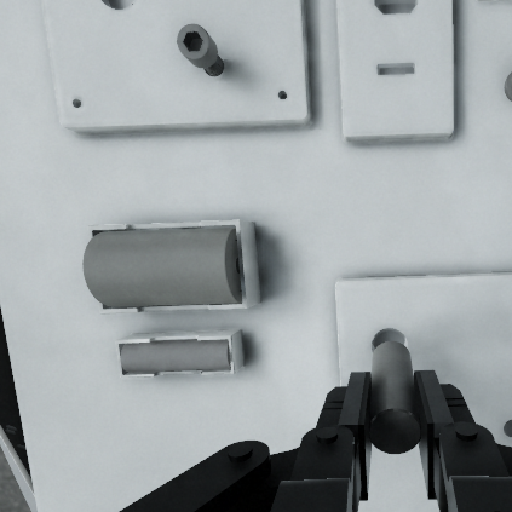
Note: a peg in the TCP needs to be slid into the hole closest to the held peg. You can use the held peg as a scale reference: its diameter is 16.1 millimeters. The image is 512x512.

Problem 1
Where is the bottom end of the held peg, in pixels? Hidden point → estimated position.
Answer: [391, 358]
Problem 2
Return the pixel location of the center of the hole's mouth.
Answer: [389, 346]
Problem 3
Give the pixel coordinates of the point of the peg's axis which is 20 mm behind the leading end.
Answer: [392, 382]
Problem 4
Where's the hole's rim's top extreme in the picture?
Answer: [389, 328]
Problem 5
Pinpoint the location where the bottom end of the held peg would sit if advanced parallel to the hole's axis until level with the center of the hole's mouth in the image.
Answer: [389, 346]
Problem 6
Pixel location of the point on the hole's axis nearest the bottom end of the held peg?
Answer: [391, 357]
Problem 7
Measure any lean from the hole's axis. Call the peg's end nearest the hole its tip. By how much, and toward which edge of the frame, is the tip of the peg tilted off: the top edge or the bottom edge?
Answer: 10° toward the top edge
